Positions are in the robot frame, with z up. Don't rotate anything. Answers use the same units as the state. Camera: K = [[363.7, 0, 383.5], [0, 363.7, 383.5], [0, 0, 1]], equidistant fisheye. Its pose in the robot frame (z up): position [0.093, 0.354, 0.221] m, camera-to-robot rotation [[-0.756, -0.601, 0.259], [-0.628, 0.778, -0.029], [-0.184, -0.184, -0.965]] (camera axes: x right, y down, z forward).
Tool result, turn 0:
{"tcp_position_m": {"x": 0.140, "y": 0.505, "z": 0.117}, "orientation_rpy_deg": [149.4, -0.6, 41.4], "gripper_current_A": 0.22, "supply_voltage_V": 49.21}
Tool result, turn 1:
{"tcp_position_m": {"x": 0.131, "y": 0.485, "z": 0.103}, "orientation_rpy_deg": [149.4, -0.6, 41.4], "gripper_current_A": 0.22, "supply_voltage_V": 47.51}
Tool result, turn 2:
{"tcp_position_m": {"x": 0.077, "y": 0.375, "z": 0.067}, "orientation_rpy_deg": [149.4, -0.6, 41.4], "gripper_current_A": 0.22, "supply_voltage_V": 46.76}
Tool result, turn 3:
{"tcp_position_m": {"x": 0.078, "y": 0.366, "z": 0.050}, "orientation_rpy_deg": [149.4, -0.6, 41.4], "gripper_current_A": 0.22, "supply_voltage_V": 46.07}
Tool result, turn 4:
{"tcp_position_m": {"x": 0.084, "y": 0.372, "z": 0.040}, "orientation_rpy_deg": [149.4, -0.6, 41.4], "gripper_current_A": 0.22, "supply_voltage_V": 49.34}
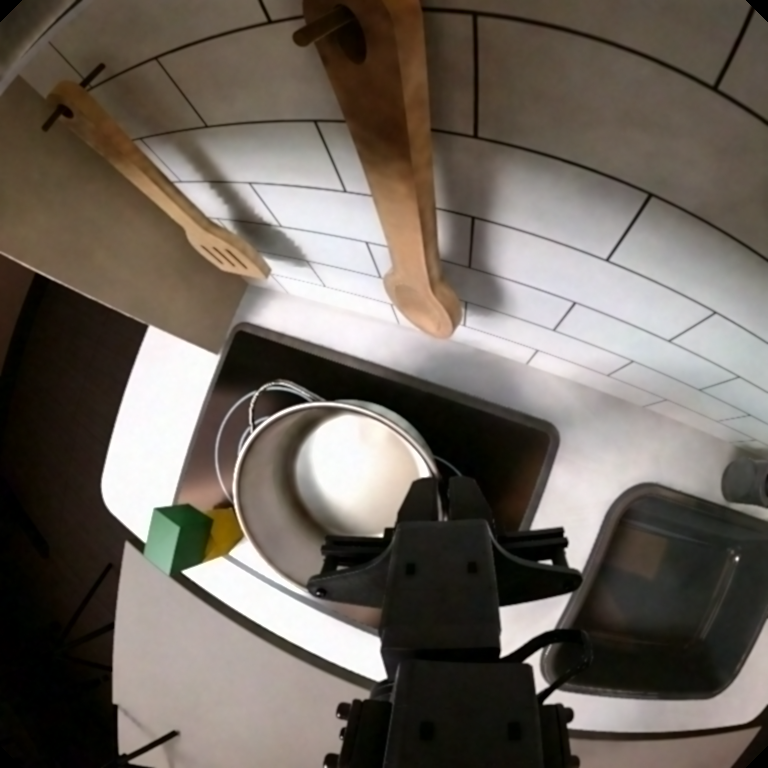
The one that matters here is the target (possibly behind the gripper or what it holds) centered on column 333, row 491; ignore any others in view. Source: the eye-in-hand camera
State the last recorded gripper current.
0.22 A
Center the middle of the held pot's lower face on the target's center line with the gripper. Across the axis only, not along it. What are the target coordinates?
{"x": 0.094, "y": 0.393, "z": 0.040}
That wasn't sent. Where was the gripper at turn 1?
{"x": 0.131, "y": 0.485, "z": 0.103}
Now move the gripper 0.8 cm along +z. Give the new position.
{"x": 0.084, "y": 0.372, "z": 0.048}
